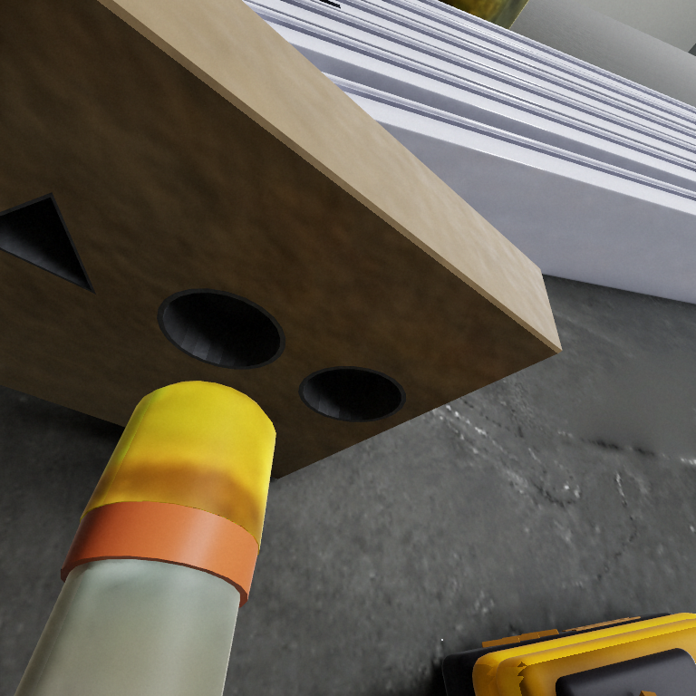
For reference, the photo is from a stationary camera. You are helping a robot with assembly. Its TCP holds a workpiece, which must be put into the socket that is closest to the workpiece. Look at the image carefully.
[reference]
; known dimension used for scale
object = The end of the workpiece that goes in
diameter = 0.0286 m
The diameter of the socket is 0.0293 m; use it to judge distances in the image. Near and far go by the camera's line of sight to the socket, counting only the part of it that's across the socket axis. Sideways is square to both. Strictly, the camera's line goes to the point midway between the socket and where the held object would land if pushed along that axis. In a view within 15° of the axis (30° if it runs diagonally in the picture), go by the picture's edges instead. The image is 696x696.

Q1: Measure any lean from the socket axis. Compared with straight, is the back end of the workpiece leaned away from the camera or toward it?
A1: Toward the camera

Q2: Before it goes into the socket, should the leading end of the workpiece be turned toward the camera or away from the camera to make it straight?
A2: toward

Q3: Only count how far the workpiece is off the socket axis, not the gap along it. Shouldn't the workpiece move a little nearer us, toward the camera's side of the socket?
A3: No

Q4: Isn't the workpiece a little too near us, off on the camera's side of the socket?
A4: Yes

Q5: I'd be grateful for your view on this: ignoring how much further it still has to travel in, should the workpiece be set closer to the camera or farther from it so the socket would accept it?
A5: farther

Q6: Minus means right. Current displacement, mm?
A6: -3 mm

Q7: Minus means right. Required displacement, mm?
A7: 3 mm

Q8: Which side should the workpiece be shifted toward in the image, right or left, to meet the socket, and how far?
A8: Left, 3 mm
